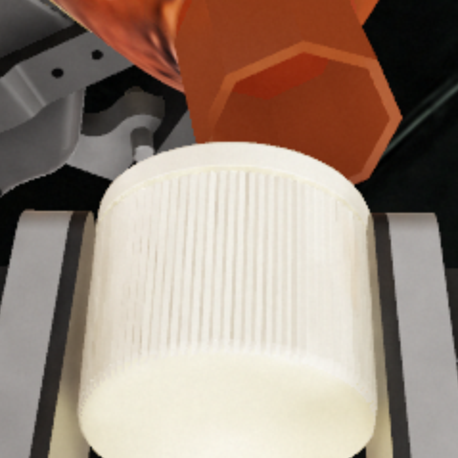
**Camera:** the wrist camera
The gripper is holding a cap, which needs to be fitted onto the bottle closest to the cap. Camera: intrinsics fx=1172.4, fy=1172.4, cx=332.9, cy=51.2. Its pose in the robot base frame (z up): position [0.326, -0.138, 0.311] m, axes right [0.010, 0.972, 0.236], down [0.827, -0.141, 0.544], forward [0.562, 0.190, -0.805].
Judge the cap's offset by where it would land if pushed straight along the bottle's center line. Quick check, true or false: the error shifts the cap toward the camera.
False
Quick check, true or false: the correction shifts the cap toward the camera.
True
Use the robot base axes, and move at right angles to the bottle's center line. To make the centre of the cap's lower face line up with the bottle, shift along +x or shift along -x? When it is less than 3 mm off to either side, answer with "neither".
-x
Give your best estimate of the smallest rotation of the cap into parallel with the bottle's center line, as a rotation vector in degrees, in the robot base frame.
[-12, -12, 0]
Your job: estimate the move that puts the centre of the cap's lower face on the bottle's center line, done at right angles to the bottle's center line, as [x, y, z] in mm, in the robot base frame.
[-6.0, 9.2, 0.0]
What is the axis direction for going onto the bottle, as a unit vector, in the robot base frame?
[0.00, 0.00, -1.00]
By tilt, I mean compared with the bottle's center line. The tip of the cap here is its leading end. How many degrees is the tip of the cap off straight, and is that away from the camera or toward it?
9°, toward the camera
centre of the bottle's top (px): [301, 129]
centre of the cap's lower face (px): [237, 222]
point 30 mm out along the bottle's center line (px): [368, 315]
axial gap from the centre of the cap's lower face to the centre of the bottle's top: 7.2 mm
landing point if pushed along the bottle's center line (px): [226, 182]
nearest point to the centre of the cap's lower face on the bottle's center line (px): [315, 168]
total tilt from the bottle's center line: 17 degrees
